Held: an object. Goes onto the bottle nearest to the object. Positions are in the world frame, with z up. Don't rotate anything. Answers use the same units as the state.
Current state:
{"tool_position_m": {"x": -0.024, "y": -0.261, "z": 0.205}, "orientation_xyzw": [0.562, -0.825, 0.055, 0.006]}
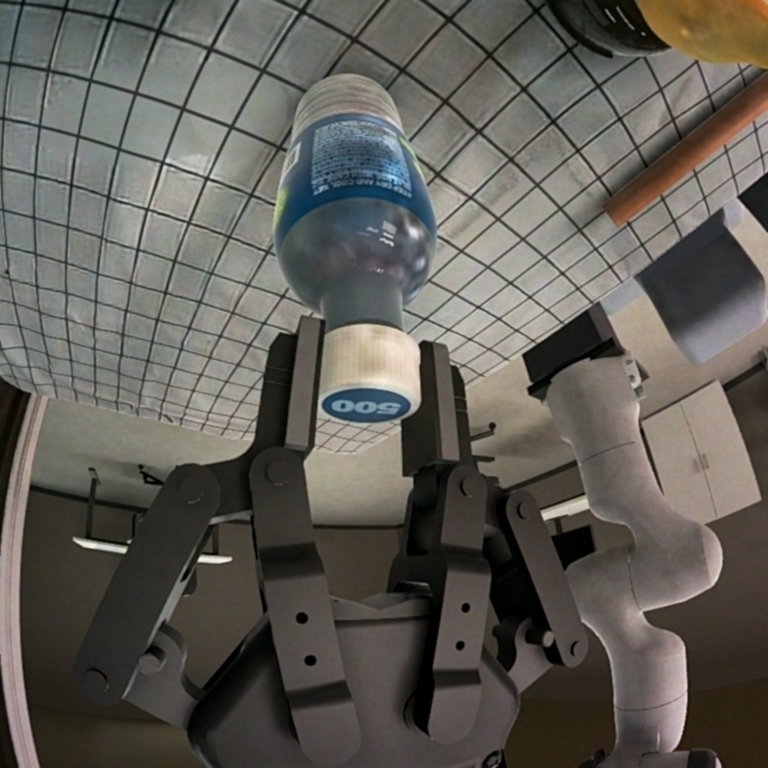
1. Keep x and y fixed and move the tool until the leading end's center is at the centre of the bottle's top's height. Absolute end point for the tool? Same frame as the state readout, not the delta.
{"x": -0.024, "y": -0.261, "z": 0.202}

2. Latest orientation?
[0.562, -0.825, 0.055, 0.006]

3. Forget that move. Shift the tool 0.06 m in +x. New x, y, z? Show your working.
Now at {"x": -0.024, "y": -0.261, "z": 0.205}
Move by {"x": 0.060, "y": 0.000, "z": 0.000}
x: -0.024 + 0.060 = 0.036
y: -0.261 + 0.000 = -0.261
z: 0.205 + 0.000 = 0.205
So: {"x": 0.036, "y": -0.261, "z": 0.205}
